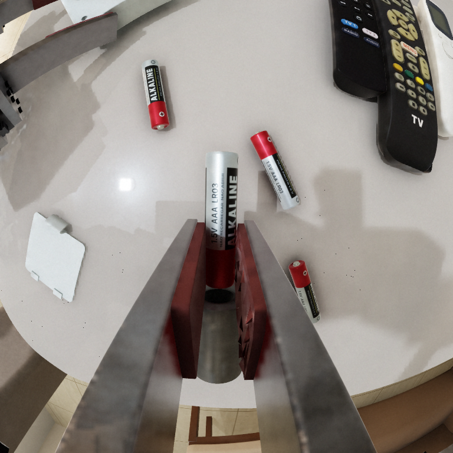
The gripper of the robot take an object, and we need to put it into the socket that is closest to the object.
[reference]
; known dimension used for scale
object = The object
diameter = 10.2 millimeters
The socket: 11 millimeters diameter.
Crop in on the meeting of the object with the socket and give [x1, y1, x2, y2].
[120, 180, 270, 330]
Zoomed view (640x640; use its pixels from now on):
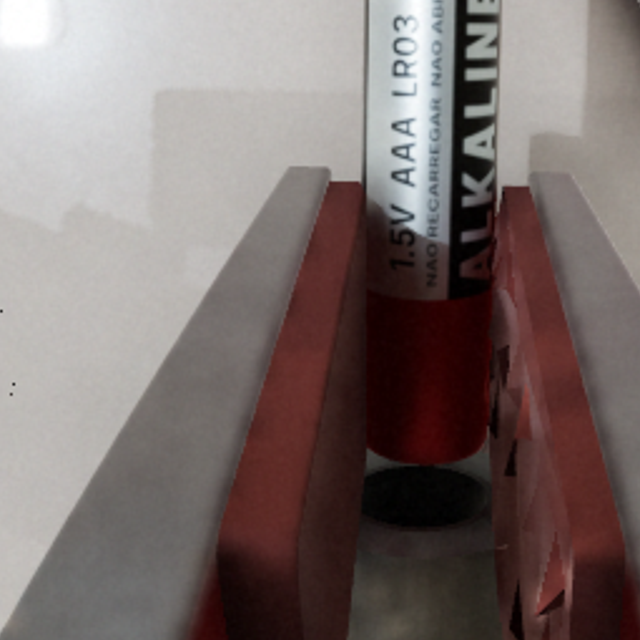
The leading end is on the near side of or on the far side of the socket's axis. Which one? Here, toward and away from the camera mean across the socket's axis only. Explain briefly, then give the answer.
Leading end at [424, 451], socket at [419, 494]
Gap along the axis ≈ 2.9 mm
Pushed straight in, it lands at [423, 482]
Its miss has a component of 12.0 px to the far side
Scale that way ≈ 5.47 px/mm
Offset = 12.0 / 5.47 = 2.2 mm
Answer: far side
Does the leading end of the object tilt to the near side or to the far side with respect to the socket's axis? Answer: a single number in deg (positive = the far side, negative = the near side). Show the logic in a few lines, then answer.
If it were straight, the object would be seen about 65° from end-on
It's seen about 63° from end-on
Its tail end leans 65 - 63 = 2° to the near side, so its leading end points to the far side
Answer: 2
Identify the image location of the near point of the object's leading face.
[423, 480]
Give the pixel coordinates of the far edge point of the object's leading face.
[424, 425]
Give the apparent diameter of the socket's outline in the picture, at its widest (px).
136 px
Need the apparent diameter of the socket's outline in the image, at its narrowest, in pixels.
62 px
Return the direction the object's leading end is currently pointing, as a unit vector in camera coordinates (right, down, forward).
[-0.02, 0.98, 0.20]
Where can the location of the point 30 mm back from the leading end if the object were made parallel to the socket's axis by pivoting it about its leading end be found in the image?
[432, 76]
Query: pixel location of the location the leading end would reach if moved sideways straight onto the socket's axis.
[420, 462]
